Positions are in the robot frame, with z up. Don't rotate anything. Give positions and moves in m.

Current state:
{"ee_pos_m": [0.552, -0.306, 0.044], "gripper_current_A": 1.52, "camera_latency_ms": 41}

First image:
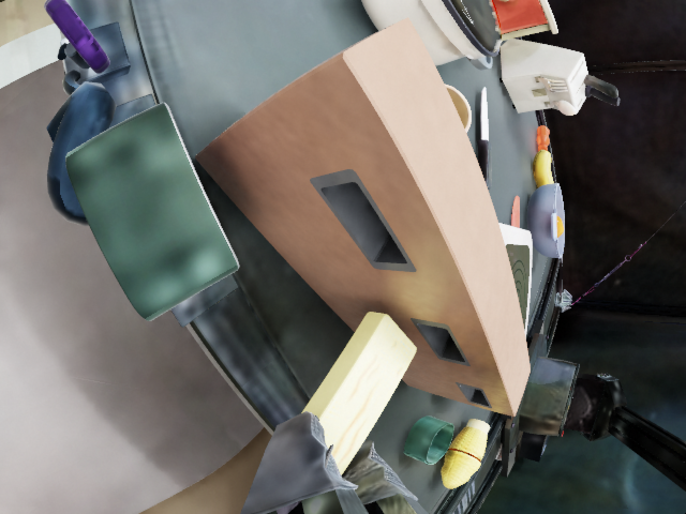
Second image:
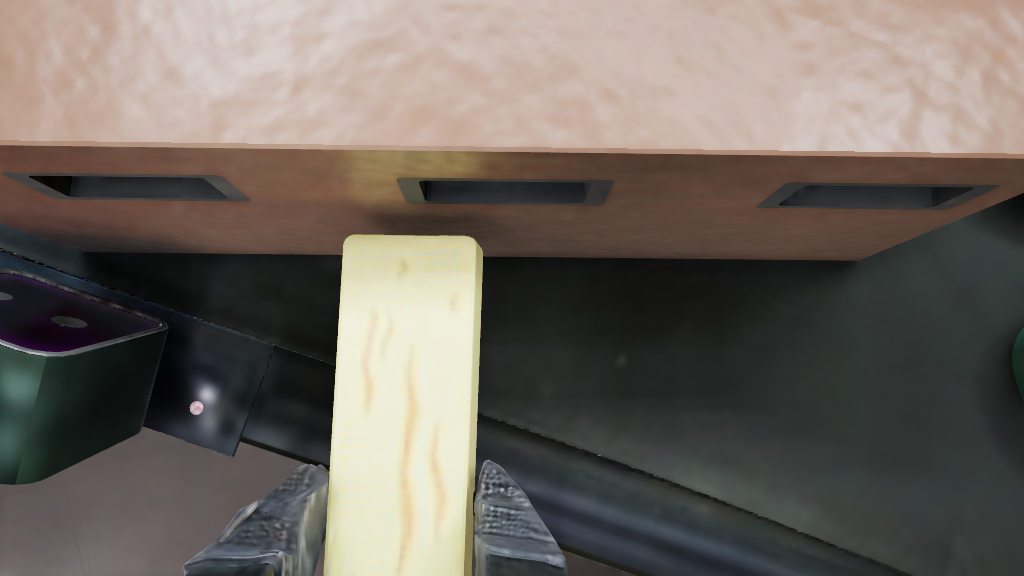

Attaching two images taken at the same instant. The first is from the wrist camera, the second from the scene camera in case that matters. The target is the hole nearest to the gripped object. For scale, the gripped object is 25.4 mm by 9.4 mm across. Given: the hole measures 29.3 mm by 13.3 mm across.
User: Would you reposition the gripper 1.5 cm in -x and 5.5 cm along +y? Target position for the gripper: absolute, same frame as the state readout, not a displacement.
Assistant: [0.537, -0.251, 0.044]
